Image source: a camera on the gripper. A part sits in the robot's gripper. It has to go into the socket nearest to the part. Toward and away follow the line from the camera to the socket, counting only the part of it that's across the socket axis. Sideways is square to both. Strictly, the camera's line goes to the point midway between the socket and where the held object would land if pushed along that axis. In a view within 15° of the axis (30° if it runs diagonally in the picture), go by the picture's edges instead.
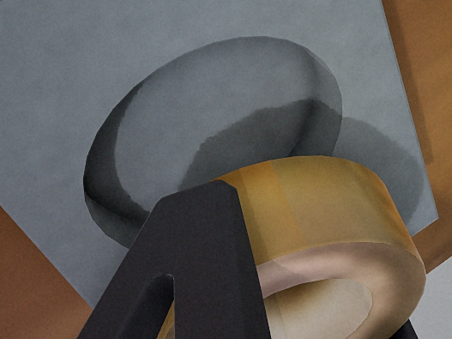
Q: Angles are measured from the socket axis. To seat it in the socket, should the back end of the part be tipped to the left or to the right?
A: right
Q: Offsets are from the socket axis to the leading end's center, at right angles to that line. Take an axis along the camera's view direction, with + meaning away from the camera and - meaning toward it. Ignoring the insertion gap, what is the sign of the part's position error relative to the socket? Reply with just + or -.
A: +
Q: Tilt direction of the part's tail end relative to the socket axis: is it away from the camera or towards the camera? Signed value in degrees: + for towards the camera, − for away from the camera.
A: -5
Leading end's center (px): (266, 238)
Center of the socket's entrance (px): (223, 152)
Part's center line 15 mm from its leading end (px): (288, 310)
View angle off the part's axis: 55°
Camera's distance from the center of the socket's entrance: 13.0 cm
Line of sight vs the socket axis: 41°
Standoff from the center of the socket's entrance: 11 mm
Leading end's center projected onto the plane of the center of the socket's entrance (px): (242, 203)
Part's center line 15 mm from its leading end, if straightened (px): (306, 294)
